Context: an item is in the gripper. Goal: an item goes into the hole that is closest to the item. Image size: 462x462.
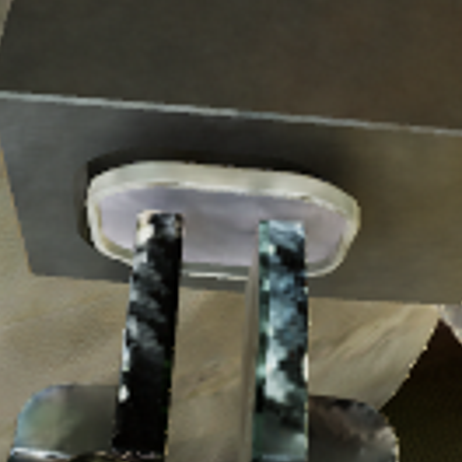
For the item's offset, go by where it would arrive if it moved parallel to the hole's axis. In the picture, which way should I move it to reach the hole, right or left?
left
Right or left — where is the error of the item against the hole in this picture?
Right
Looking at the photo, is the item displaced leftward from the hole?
No
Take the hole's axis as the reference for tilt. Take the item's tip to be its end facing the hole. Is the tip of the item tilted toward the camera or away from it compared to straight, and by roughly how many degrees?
Toward the camera, 8°
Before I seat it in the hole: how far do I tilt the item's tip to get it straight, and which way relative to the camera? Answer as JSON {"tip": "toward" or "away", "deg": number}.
{"tip": "away", "deg": 8}
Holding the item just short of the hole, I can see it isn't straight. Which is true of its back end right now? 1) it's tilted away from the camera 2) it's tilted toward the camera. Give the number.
1
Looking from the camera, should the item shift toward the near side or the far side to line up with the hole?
Far side
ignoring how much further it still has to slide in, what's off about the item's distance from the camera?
it's too close
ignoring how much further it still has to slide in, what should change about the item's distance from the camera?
make it farther
